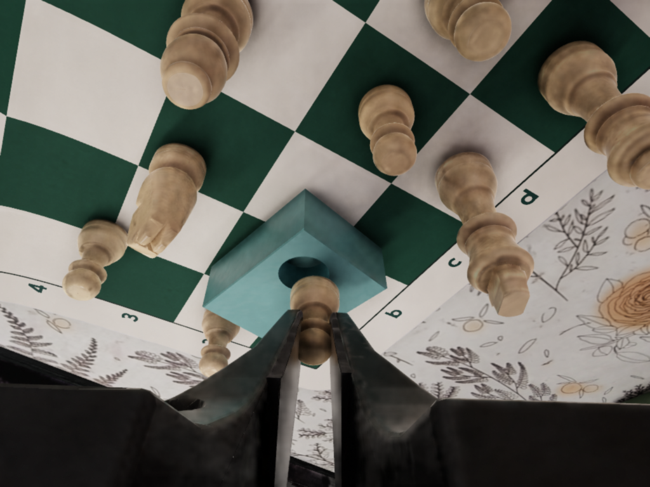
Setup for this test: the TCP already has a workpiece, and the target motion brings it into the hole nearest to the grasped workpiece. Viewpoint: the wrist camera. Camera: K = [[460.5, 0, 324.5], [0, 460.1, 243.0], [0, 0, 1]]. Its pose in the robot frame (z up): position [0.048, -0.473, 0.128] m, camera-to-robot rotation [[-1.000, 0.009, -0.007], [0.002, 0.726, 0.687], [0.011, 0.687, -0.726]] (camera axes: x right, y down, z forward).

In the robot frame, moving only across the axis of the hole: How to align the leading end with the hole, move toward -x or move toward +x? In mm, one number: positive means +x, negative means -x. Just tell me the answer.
+3.7

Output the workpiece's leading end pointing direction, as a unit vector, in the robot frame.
[-0.01, 0.18, -0.98]

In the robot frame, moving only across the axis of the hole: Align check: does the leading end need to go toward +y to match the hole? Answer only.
No

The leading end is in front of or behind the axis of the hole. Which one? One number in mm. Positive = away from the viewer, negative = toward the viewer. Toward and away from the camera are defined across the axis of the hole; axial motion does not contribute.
+4.1

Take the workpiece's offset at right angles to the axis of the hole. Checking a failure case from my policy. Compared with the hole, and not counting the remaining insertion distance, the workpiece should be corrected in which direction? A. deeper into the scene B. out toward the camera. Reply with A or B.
B

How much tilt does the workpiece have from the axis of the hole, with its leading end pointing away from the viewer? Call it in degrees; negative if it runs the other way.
+10

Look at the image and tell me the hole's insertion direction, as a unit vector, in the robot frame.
[0.00, 0.00, -1.00]

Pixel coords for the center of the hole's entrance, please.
(303, 274)

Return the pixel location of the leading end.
(314, 294)

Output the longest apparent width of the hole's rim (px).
51

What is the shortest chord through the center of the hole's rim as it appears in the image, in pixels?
35

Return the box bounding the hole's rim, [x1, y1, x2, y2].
[278, 256, 329, 291]

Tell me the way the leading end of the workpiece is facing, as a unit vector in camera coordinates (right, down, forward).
[0.00, -0.55, 0.84]

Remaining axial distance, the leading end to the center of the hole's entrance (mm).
5.3 mm

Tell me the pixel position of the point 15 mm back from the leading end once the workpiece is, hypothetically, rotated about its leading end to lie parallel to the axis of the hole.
(314, 331)
